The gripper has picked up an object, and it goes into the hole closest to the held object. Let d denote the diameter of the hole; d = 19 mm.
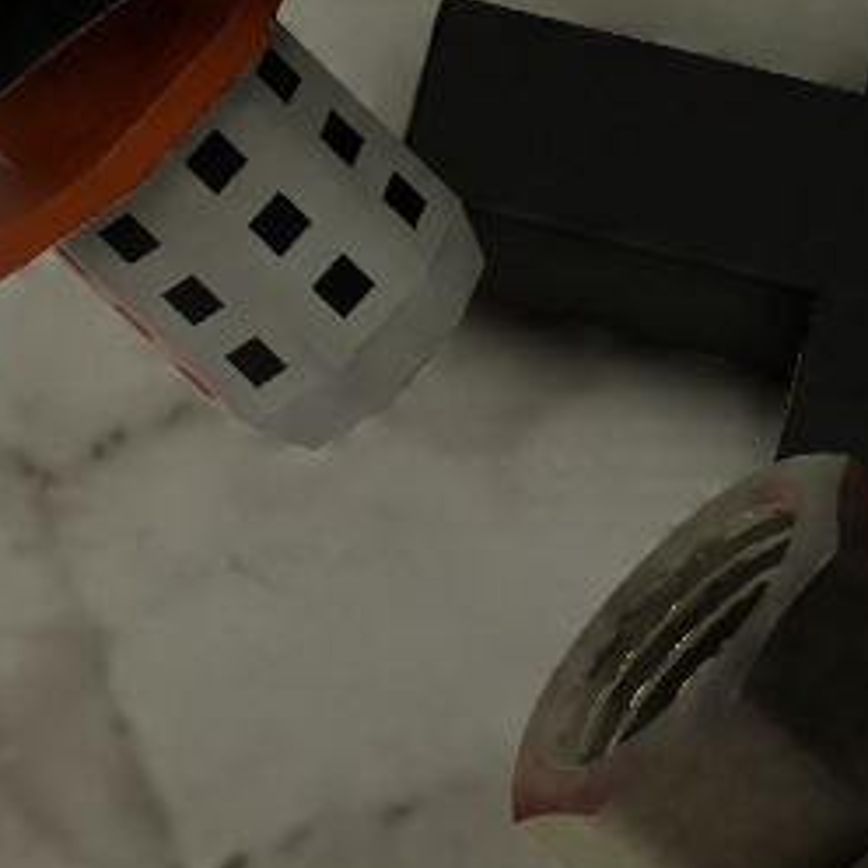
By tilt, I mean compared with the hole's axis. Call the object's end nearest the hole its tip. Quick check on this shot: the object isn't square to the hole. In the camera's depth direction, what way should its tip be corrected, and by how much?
Toward the camera, 2°
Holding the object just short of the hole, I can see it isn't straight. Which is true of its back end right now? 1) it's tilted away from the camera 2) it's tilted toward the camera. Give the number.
2
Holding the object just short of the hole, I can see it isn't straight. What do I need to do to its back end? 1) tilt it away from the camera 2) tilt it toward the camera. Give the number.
1
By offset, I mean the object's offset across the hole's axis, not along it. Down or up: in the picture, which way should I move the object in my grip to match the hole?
down
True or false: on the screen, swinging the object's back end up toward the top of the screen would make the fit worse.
True
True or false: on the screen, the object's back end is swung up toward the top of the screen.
True
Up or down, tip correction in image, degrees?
Up 3°
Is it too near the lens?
No
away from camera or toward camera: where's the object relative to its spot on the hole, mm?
away from camera, 1.2 mm
